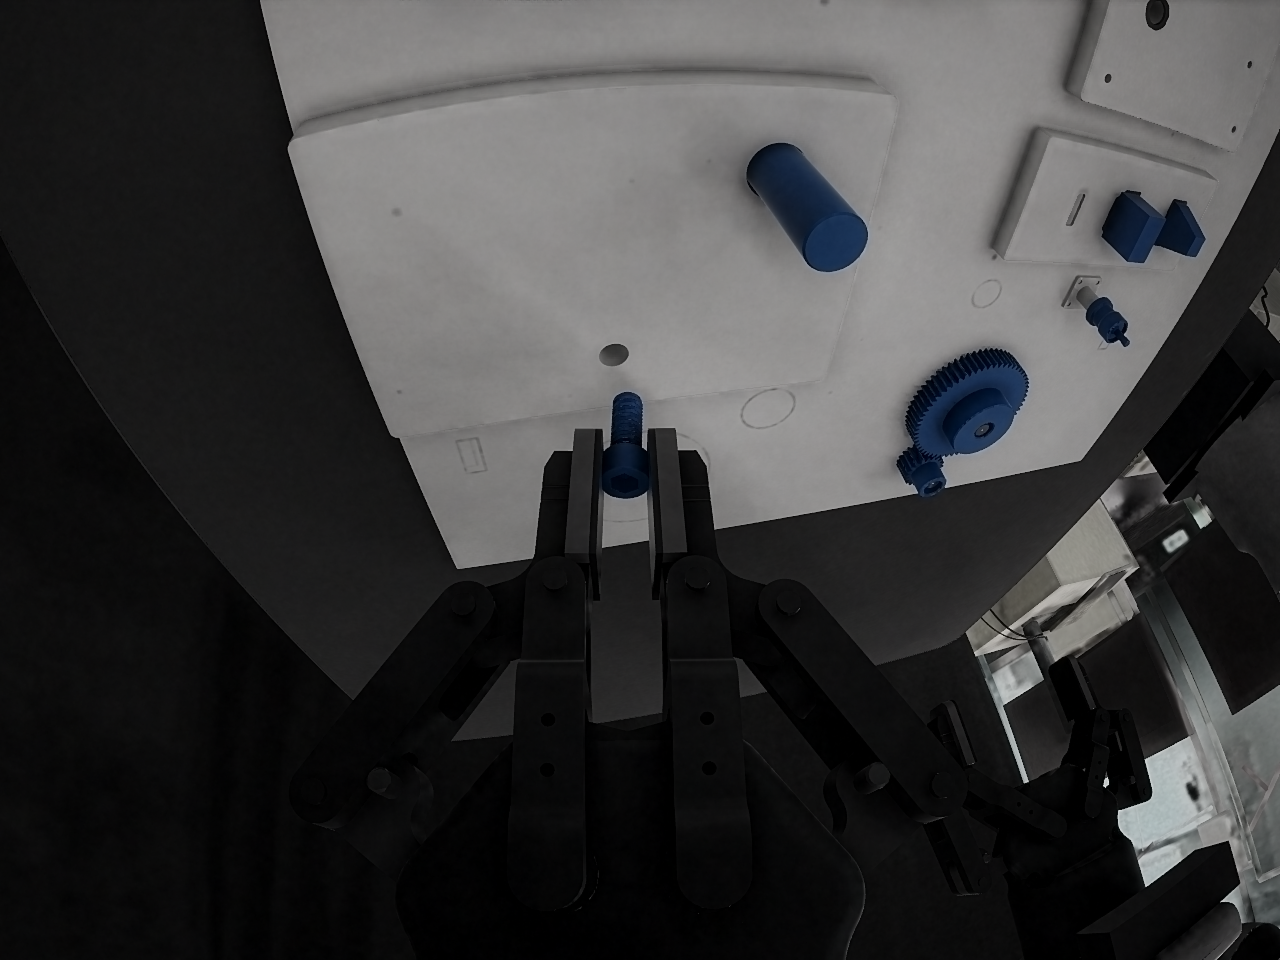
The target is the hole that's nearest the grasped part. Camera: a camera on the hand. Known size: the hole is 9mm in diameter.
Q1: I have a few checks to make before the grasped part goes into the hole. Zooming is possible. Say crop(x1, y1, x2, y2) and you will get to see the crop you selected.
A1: crop(470, 260, 720, 510)
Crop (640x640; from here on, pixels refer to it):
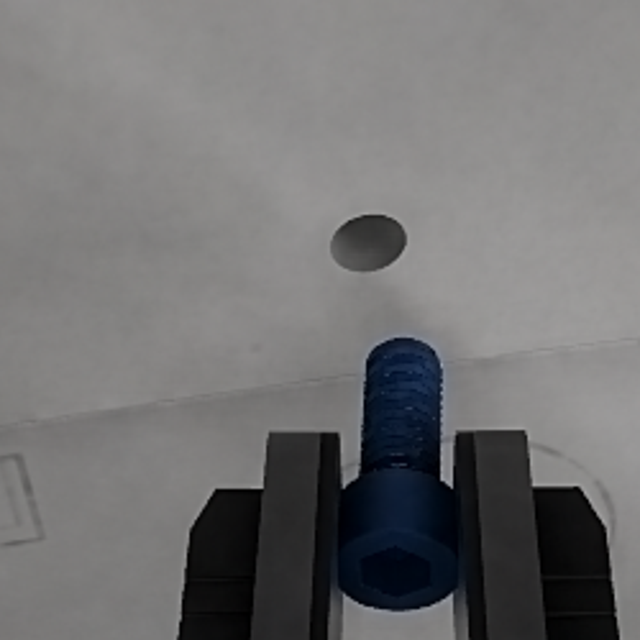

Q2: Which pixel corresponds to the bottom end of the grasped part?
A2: (404, 365)

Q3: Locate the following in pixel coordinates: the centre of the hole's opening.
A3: (368, 244)

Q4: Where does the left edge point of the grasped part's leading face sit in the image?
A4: (366, 369)

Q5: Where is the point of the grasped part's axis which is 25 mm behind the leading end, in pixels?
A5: (397, 547)

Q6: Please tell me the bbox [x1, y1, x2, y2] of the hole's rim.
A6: [331, 215, 405, 272]

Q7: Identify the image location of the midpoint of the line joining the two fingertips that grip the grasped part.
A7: (397, 545)

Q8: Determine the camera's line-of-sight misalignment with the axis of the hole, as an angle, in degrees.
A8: 43°

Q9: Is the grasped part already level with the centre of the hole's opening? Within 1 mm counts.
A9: No

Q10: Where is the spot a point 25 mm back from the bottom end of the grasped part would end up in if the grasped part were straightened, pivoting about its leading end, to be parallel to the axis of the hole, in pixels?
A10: (450, 548)

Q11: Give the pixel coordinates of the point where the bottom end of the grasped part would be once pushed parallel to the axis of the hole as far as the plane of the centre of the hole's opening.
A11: (366, 217)

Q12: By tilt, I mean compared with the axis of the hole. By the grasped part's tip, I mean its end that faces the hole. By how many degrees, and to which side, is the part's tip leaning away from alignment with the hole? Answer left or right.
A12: 11 degrees, right

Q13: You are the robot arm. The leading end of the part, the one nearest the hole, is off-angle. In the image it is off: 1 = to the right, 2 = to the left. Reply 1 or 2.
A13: 1

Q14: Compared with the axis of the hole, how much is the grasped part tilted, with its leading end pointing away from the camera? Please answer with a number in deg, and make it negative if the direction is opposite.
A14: 4

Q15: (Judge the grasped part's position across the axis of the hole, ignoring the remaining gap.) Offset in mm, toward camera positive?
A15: 4.2 mm

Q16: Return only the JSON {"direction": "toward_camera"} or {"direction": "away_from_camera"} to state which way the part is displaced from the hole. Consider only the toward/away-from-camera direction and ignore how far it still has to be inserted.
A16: {"direction": "toward_camera"}

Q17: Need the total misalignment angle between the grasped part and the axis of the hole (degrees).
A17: 12°
